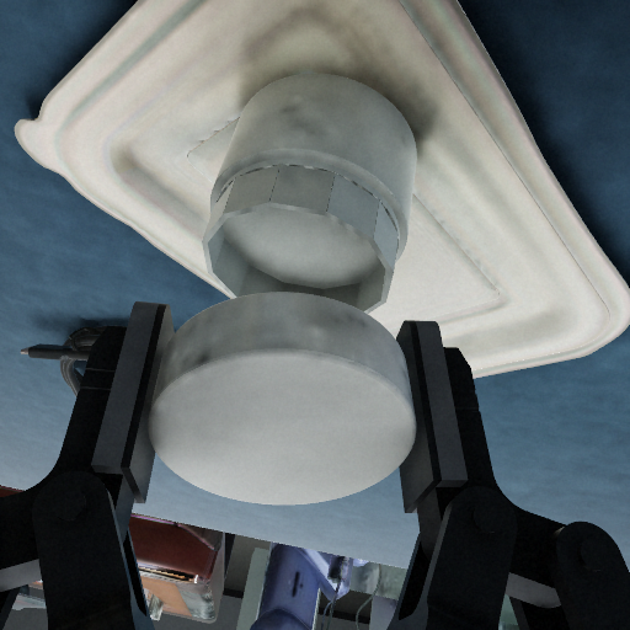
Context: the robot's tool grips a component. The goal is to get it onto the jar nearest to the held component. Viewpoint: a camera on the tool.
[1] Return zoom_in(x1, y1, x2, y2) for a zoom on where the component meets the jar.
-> zoom_in(130, 110, 510, 490)
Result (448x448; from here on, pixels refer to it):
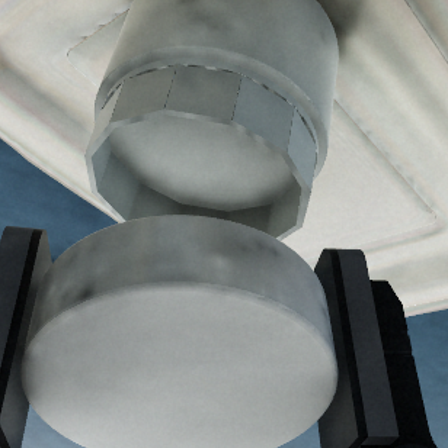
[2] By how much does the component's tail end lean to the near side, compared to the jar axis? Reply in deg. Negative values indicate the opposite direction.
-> +14.2
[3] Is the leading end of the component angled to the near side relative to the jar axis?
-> No
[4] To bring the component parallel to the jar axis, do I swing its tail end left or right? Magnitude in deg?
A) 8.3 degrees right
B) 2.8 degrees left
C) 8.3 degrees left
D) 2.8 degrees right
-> C
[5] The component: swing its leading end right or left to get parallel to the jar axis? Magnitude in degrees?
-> 8.3 degrees right
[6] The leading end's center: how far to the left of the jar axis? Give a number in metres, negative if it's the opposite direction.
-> -0.0030
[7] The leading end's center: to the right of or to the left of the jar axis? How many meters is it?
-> 0.0030 m right
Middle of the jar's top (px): [196, 192]
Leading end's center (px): [182, 318]
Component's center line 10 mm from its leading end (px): [181, 362]
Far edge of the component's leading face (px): [168, 397]
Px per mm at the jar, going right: 4.8
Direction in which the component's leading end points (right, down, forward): [-0.02, -0.70, 0.72]
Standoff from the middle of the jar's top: 0.0282 m
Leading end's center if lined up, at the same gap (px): [167, 311]
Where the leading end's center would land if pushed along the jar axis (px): [209, 200]
